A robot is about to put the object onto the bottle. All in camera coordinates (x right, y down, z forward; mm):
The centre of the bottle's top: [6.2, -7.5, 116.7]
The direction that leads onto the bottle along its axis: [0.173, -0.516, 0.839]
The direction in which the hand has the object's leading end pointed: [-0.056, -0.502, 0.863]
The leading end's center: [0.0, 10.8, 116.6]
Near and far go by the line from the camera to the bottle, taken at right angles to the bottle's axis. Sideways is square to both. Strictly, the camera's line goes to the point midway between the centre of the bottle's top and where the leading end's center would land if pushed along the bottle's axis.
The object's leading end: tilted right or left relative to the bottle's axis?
Left
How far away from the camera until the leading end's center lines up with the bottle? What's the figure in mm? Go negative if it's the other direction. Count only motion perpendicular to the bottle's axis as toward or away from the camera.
-16.1
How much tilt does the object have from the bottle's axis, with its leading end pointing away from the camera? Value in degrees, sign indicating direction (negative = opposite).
4
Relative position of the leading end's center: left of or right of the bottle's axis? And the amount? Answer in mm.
Left, 0.9 mm
